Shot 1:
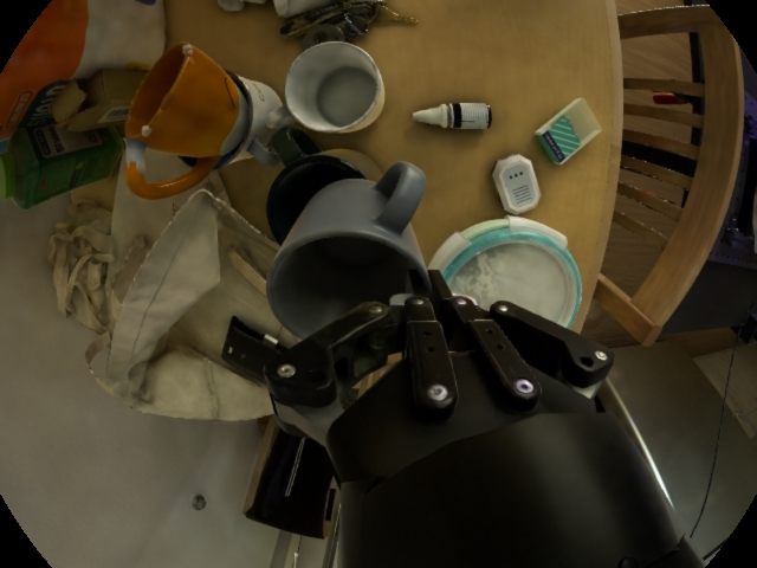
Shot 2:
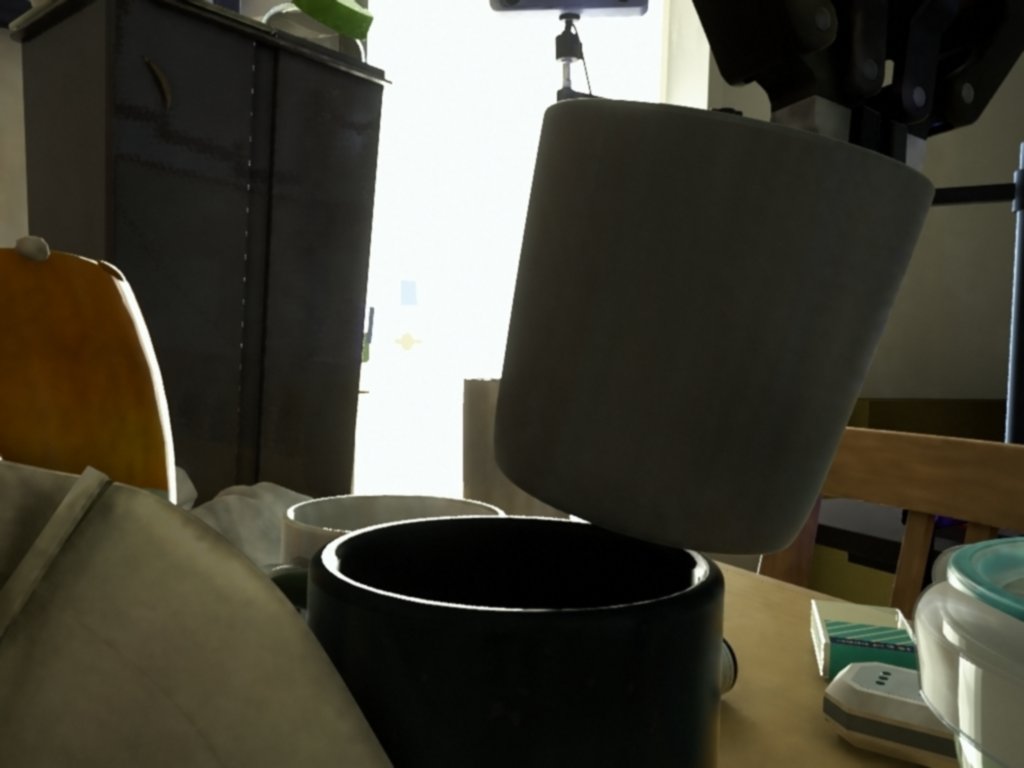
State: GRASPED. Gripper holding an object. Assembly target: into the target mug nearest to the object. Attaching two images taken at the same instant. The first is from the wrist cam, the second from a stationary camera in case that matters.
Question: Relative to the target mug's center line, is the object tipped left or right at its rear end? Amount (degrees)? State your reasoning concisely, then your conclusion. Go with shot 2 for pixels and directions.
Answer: Leading end at (640, 492)
50 mm back along its center line: (693, 296)
If it were straight, that would be at (647, 291)
The difference has a component of 42.7 px right
At about 4.17 px/mm, that's 42.7 / 4.17 = 10.2 mm
Its rear end leans asin(10.2 / 50) = 12° that way, so its leading end points left
Answer: 12° right
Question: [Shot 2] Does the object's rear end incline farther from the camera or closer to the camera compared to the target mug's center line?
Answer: Closer
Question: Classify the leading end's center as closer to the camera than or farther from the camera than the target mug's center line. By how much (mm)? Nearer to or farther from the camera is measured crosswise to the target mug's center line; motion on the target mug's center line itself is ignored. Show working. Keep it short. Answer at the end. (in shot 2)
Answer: Shot 2: leading end at (640, 492), target mug at (516, 553)
Shot 1: leading end at (355, 224), target mug at (318, 214)
Let g be the gap along the axis, d the offset away from shot 2's camera, and s the offset to the right in shot 2
s ≈ 29.2 mm
In shot 2 it looks 16.0 mm out along the axis: 0.97 g + 0.23 d - 0.02 s = 16.0
In shot 1 it looks -14.5 mm out along the axis: 0.37 g - 0.9 d - 0.23 s = -14.5
Solving: g = 13.7 mm, d = 14.3 mm
Answer: 14.3 mm farther
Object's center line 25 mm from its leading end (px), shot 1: (353, 242)
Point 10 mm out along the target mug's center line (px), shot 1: (315, 217)
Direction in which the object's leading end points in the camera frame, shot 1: [-0.01, -0.65, 0.76]
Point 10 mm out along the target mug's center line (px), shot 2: (518, 511)
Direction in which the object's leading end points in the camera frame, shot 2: [-0.23, 0.96, 0.17]
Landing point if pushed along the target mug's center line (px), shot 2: (637, 546)
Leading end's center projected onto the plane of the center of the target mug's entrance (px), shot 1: (358, 219)
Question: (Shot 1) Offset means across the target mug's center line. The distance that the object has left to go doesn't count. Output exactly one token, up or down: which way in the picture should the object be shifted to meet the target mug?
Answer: up
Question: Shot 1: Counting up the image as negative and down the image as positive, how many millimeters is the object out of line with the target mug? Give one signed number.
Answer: +4.6 mm
